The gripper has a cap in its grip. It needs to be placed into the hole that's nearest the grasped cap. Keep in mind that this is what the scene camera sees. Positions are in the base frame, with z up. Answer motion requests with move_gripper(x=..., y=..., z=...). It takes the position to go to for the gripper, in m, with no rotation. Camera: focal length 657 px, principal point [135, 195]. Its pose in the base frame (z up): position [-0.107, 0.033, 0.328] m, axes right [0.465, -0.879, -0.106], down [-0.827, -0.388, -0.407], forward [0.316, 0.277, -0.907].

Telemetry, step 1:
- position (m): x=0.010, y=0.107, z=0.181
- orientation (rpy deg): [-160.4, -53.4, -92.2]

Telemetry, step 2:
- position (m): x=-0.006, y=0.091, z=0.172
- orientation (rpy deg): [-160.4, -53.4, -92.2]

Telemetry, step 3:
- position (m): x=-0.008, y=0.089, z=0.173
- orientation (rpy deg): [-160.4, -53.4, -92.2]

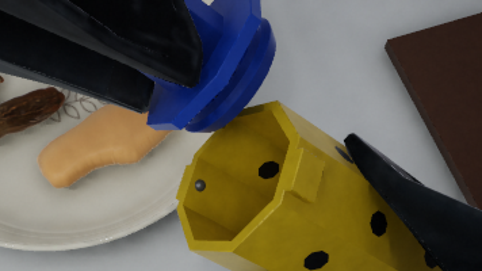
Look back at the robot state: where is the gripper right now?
x=-0.008, y=0.089, z=0.173
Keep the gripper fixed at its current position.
move_gripper(x=-0.008, y=0.089, z=0.173)
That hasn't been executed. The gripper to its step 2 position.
move_gripper(x=-0.006, y=0.091, z=0.172)
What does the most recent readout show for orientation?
[-160.4, -53.4, -92.2]
